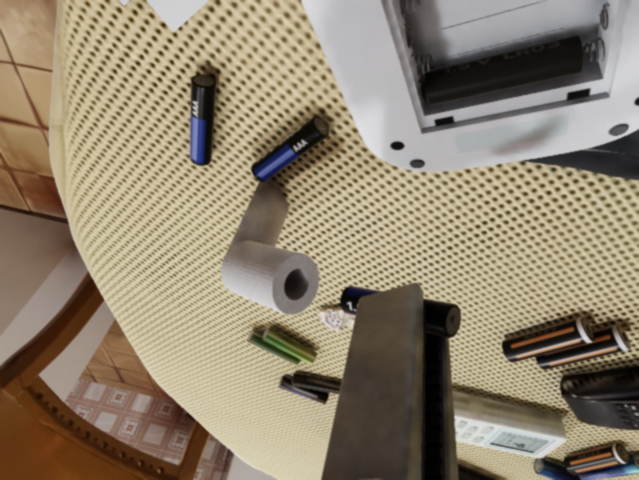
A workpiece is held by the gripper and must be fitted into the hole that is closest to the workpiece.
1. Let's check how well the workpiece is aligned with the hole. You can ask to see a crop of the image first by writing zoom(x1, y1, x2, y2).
zoom(260, 220, 390, 350)
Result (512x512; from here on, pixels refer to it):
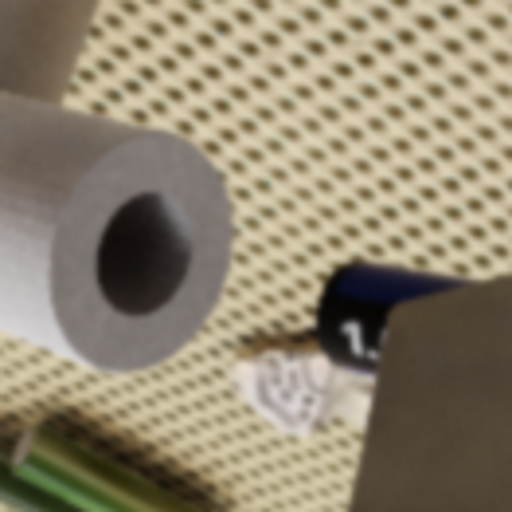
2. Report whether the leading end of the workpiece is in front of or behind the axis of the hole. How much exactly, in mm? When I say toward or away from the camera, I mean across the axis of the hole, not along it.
behind, 8.8 mm
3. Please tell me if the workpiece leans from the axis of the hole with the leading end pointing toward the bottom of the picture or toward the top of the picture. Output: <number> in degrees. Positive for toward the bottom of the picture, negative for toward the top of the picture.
4.7
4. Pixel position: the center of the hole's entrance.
(145, 254)
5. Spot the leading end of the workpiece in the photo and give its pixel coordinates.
(348, 313)
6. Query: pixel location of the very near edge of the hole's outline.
(100, 239)
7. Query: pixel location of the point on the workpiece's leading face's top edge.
(361, 259)
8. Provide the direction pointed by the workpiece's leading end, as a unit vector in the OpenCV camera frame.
[-0.70, -0.06, 0.71]
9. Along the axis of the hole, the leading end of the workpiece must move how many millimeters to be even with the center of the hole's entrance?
20.4 mm
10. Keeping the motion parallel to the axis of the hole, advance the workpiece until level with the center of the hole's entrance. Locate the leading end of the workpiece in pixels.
(206, 267)
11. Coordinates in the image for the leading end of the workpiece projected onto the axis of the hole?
(287, 300)
